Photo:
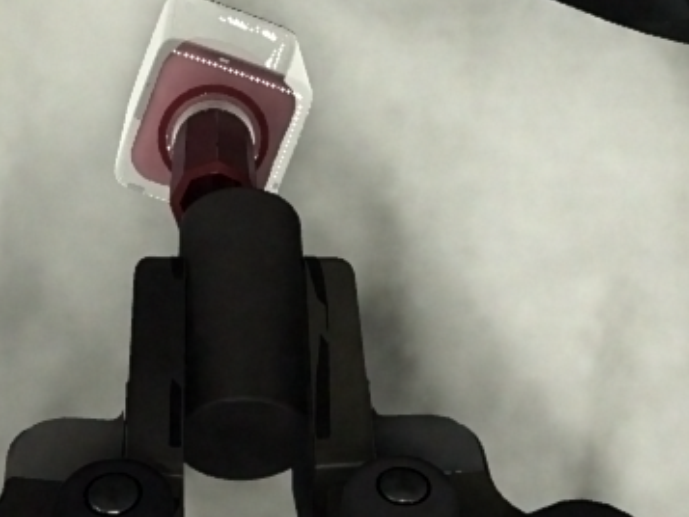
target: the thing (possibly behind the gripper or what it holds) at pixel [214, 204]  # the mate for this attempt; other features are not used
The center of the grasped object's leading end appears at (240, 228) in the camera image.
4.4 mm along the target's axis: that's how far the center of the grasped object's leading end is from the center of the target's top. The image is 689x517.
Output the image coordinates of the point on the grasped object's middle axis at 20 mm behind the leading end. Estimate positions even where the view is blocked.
(242, 344)
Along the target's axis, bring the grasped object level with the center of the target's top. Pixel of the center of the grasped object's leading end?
(239, 217)
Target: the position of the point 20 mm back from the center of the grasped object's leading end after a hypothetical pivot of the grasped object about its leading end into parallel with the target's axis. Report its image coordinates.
(244, 285)
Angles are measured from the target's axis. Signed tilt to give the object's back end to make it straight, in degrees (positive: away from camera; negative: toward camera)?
-26°
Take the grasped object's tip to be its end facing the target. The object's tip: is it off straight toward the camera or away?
Toward, by 26°.
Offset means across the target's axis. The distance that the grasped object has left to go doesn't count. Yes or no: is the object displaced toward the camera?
No
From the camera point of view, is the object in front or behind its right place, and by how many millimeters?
Behind, 2.1 mm
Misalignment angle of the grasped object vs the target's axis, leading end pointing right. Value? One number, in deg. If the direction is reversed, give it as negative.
1
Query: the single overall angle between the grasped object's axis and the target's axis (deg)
26
